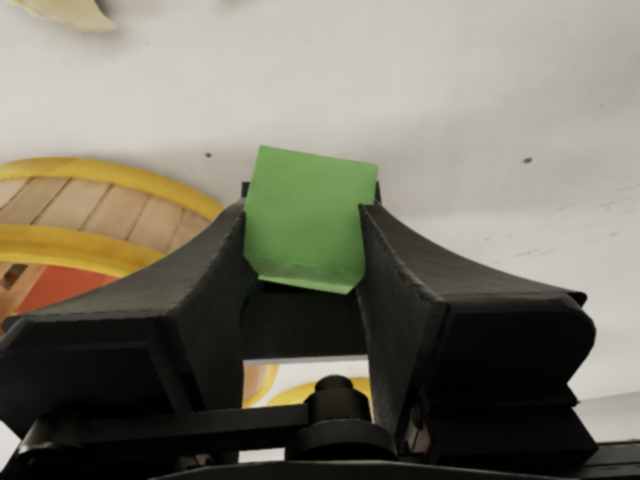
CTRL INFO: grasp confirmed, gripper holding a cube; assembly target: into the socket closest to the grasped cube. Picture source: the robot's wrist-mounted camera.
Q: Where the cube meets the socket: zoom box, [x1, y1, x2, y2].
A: [200, 140, 430, 370]
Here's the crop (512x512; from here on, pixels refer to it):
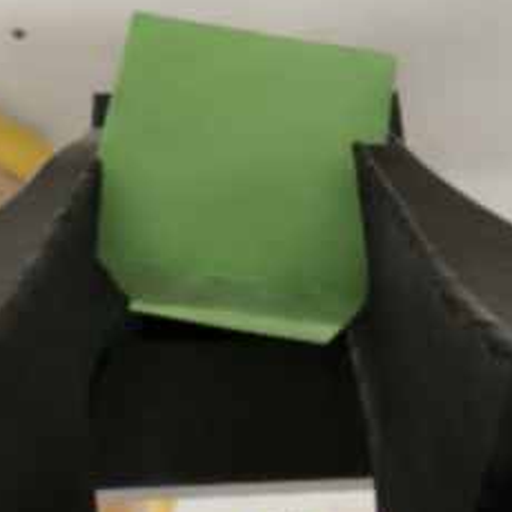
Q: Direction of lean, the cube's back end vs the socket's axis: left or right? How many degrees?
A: 0°
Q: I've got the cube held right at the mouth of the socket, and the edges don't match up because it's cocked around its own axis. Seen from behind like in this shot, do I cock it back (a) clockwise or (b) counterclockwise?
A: b
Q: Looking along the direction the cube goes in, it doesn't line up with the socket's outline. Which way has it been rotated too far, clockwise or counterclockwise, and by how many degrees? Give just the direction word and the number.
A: clockwise 11
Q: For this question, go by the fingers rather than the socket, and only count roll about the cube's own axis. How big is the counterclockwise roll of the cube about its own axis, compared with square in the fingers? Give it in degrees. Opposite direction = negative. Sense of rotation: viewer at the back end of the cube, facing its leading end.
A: -11
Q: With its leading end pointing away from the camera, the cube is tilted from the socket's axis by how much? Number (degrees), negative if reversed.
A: 6
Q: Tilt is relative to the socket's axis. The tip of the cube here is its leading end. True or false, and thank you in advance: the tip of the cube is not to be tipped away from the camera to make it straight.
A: True
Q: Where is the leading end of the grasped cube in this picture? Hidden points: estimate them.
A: (237, 226)
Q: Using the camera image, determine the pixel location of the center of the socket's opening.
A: (248, 232)
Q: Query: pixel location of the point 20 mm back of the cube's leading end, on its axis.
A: (237, 185)
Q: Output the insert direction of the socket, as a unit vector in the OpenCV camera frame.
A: [-0.05, 0.39, 0.92]
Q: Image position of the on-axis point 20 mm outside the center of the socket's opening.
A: (252, 179)
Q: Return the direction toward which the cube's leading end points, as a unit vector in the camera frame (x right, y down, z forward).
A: [-0.04, 0.30, 0.95]
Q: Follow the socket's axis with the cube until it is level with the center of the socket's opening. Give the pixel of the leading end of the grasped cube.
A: (237, 231)
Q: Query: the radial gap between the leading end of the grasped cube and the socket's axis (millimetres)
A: 1.9
